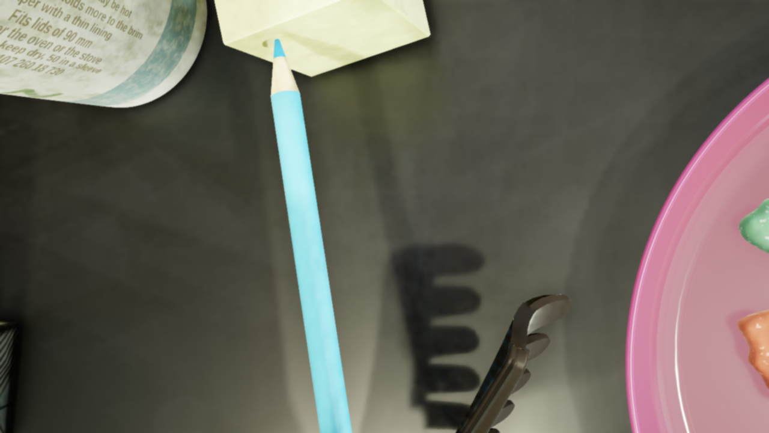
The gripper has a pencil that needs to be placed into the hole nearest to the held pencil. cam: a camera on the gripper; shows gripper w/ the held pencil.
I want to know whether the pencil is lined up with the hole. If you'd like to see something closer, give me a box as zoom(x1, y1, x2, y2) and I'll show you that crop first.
zoom(180, 0, 360, 180)
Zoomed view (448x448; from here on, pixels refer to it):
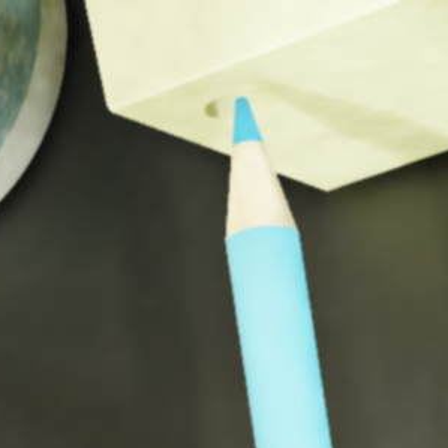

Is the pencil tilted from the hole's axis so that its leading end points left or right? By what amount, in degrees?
Right, 3°

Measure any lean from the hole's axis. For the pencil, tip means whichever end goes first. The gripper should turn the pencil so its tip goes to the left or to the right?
So the tip goes to the left.

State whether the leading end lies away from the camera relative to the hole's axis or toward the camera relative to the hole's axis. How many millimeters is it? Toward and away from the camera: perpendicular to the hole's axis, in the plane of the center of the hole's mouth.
Toward, 9.3 mm

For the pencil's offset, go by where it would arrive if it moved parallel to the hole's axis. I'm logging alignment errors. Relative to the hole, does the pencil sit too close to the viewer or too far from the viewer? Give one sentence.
It sits too close to the viewer.

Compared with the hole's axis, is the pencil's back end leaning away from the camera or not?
No

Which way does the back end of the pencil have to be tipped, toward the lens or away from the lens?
Away from the lens

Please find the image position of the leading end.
[241, 97]

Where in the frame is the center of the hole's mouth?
[240, 104]

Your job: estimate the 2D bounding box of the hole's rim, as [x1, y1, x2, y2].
[203, 90, 277, 118]

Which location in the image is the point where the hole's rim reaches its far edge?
[243, 117]

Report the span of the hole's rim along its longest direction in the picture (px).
75 px

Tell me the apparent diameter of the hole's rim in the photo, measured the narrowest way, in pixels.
26 px

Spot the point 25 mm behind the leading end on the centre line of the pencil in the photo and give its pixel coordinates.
[277, 341]

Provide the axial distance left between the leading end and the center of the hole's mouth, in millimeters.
2.5 mm

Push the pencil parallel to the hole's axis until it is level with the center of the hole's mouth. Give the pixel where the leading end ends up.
[235, 72]

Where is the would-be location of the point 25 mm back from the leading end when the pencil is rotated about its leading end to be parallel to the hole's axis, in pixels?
[294, 343]

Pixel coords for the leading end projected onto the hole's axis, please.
[245, 128]
